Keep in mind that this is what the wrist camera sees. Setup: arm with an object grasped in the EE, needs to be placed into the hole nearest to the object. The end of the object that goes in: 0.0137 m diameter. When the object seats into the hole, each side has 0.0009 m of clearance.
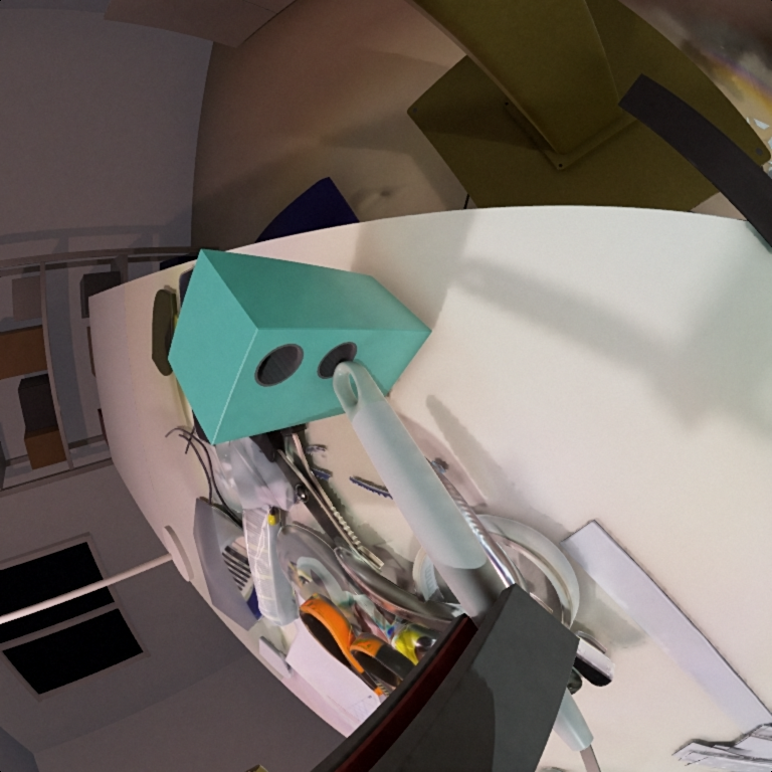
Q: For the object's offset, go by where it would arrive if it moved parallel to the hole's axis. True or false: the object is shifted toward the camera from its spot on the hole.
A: False

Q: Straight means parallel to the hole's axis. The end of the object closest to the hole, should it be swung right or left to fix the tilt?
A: It should be swung left.

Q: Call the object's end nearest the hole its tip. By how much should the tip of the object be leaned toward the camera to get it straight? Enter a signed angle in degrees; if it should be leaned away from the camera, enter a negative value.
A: 15°

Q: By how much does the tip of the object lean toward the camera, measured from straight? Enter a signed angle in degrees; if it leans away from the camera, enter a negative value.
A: -15°
